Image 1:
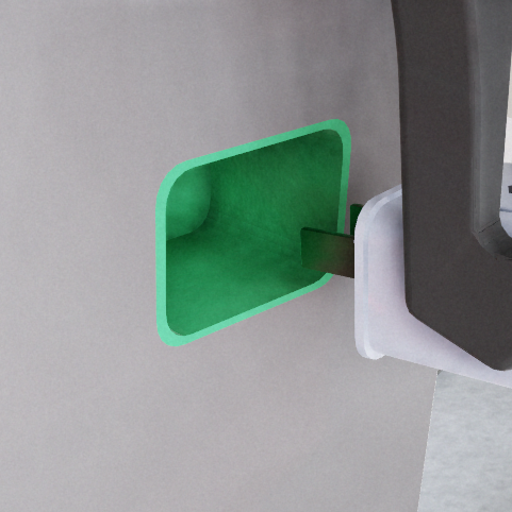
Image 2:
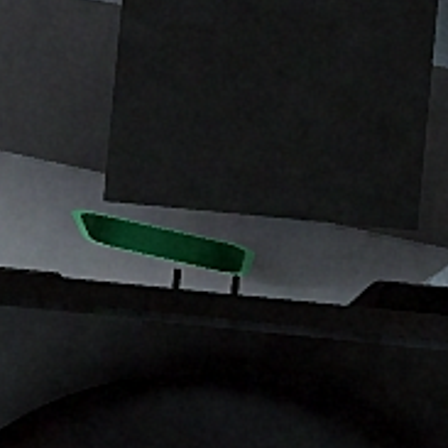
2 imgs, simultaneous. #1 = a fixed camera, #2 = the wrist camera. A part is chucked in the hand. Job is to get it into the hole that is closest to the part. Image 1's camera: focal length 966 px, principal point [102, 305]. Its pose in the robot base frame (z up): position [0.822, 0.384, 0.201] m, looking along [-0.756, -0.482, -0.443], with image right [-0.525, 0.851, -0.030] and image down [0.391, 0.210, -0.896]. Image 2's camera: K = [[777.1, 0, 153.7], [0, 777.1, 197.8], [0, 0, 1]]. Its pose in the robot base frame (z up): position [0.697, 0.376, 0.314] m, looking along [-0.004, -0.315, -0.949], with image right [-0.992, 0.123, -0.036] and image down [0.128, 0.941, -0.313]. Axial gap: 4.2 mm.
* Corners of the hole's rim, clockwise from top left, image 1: [165, 175], [345, 123], [333, 275], [166, 344]
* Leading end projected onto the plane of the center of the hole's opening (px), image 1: [307, 226]
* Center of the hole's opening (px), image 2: [163, 244]
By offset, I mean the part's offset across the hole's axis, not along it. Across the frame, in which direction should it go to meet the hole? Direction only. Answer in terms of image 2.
left
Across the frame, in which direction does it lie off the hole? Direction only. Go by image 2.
right
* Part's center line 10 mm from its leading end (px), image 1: [385, 245]
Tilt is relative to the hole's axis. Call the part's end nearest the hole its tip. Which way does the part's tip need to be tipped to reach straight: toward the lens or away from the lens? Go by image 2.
Toward the lens, by 6°.
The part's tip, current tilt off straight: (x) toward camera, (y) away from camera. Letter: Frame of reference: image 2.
y
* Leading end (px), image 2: [206, 275]
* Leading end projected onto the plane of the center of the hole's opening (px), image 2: [210, 258]
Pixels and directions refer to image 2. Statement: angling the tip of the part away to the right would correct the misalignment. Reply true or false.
true
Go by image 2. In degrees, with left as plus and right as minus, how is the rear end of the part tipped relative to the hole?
-6°
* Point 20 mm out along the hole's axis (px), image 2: [141, 331]
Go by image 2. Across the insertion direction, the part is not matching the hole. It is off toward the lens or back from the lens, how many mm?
Back from the lens, 1.7 mm.
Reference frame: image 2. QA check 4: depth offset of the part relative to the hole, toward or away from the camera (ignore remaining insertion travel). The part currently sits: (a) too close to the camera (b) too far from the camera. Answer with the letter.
b
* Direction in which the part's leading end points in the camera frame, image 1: [-0.69, -0.21, 0.70]
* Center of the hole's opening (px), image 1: [258, 230]
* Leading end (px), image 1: [327, 234]
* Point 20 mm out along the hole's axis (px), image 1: [366, 272]
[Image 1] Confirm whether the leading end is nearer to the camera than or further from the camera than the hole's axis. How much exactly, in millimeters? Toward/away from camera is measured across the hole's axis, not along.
Further, 10.7 mm
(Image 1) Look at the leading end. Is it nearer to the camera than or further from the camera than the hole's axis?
Further
